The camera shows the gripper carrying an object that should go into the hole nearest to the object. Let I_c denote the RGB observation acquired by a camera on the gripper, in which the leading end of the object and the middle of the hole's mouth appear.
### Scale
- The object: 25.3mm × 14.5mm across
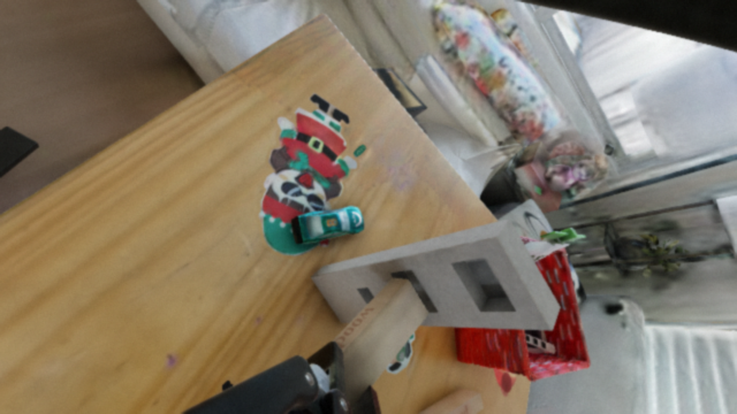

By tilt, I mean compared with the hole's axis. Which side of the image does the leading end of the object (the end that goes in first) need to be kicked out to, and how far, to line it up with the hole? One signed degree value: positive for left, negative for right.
2°

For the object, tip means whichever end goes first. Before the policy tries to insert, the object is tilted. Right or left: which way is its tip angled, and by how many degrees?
Right, 2 degrees

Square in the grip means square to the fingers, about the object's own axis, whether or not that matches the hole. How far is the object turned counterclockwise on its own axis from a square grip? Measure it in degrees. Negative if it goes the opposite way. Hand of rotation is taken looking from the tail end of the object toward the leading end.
-4

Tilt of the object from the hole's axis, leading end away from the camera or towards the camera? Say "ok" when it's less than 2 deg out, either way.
Towards

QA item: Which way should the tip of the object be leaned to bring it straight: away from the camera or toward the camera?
The tip should be leaned 7° away from the camera.

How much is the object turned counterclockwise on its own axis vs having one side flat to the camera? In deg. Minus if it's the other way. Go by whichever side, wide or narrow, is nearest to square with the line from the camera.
-34

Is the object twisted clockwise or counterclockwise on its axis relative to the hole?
Clockwise

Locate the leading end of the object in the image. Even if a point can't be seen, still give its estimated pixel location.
(410, 295)

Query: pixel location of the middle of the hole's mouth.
(413, 292)

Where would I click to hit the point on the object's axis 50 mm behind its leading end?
(351, 363)

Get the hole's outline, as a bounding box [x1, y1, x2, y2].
[389, 269, 438, 312]

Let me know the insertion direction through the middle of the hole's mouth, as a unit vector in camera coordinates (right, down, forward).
[0.61, -0.47, 0.63]

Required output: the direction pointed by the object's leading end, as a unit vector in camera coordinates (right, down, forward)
[0.66, -0.53, 0.53]

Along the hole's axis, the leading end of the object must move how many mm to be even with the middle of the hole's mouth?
2.9 mm

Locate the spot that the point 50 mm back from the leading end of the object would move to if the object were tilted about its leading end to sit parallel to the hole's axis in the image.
(356, 362)

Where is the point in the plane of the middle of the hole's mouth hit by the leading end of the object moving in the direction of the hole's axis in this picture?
(413, 292)
